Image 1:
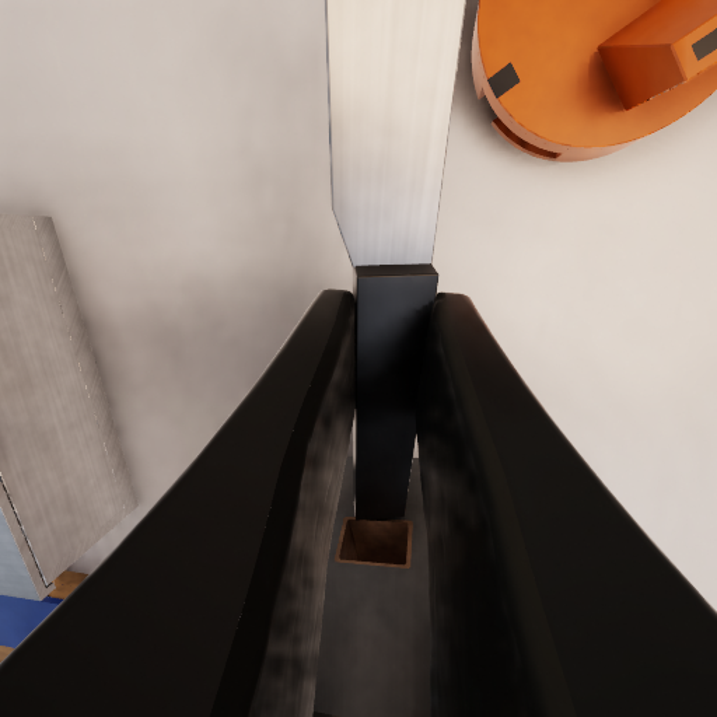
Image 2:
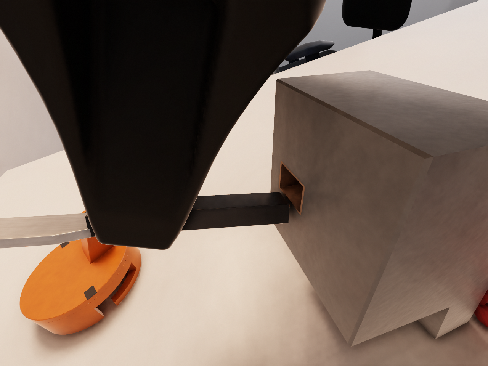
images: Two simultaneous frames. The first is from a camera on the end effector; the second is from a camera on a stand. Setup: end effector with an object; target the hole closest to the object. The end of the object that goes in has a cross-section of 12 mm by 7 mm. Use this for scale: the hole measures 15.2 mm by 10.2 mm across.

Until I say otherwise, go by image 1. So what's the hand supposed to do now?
Swing the object's tail end 8° left and 6° away from the camera, pivoting on its leading end. Turn it 15° clockwise, as seen from its tail end. Move the object 2.5 mm left and 7.6 mm toward the camera. Then push it straight in.
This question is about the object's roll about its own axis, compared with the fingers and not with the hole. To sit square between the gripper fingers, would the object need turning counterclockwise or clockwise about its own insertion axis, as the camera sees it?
Clockwise
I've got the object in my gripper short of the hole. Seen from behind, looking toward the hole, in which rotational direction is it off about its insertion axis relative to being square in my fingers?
Counter-clockwise
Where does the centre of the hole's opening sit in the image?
(374, 540)
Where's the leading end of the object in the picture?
(378, 506)
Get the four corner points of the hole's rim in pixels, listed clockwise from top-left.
(347, 519), (408, 522), (406, 565), (338, 559)
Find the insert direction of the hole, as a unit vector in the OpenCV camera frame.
[0.15, 0.85, 0.51]
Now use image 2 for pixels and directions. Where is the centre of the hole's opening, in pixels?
(290, 187)
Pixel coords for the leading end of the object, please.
(284, 206)
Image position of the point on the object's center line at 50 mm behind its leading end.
(134, 215)
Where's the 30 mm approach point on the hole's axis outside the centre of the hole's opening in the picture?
(201, 205)
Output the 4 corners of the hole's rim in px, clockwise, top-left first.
(281, 163), (303, 186), (299, 212), (279, 187)
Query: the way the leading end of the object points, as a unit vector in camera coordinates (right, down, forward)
[0.99, -0.05, 0.14]
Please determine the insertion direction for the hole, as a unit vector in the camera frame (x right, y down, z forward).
[0.95, -0.18, 0.25]
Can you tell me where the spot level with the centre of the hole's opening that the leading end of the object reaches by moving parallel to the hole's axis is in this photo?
(288, 205)
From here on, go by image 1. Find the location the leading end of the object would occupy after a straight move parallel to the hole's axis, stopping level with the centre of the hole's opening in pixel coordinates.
(379, 510)
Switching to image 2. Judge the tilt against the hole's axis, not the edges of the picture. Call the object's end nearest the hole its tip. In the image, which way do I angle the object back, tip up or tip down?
Tip up
